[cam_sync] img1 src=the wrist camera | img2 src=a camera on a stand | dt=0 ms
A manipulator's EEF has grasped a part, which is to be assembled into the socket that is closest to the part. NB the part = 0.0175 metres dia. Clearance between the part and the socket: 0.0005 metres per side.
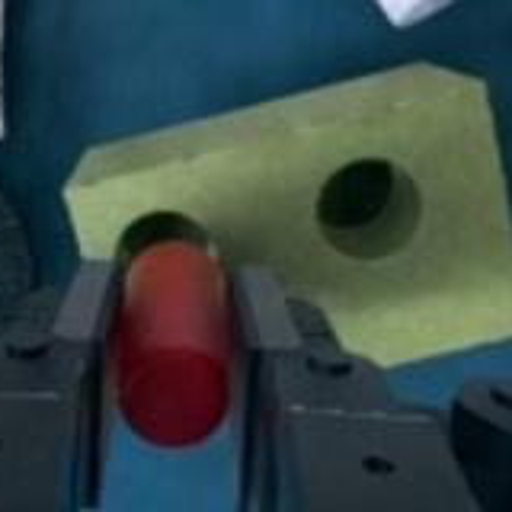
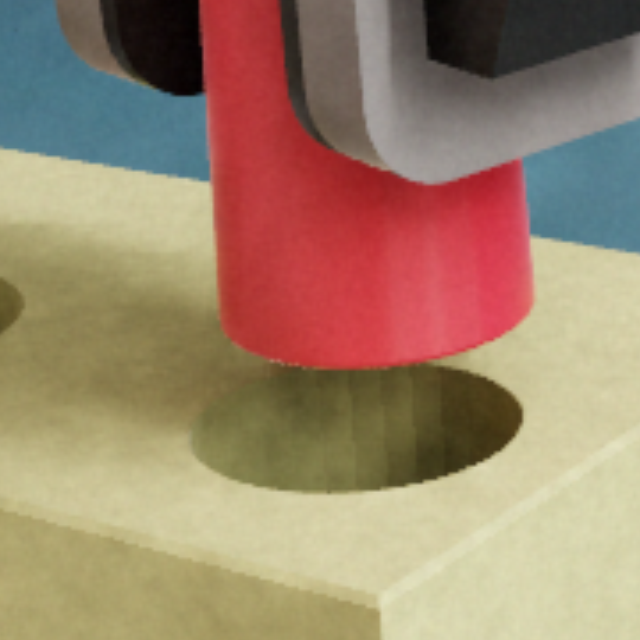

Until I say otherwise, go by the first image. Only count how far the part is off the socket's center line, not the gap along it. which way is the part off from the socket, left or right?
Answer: right

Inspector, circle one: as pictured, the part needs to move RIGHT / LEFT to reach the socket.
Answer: Left

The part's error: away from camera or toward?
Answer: Away from the camera.
